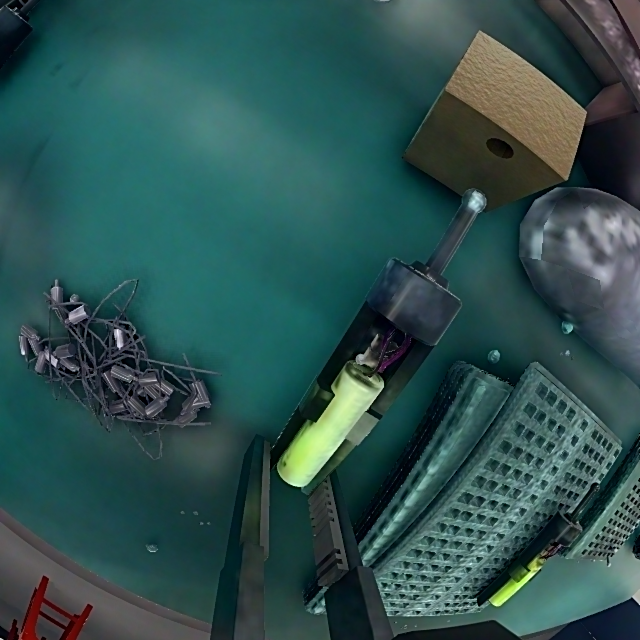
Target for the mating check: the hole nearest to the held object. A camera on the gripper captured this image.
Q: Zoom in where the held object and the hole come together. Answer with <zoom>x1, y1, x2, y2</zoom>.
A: <zoom>410, 140, 570, 300</zoom>
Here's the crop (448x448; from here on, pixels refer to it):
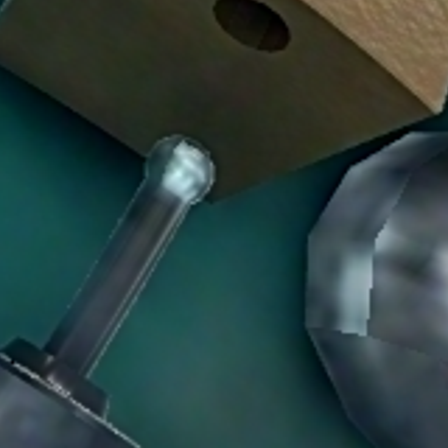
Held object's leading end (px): (194, 143)
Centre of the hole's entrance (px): (251, 23)
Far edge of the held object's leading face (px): (191, 151)
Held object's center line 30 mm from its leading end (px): (60, 370)
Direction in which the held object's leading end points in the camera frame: [0.50, -0.83, -0.26]
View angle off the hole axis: 55°
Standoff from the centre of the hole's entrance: 15.2 mm
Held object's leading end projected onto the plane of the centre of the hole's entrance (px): (241, 43)
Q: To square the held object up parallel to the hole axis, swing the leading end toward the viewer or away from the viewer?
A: Away
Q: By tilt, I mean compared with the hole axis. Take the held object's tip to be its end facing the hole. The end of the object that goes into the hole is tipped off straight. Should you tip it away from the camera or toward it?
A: away
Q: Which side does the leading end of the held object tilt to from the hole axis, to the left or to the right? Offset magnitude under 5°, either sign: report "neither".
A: neither
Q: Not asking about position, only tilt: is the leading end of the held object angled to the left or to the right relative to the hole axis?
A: Right
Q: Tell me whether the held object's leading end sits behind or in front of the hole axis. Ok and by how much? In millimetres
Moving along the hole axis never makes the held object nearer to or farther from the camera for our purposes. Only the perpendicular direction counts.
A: Behind, 4.8 mm
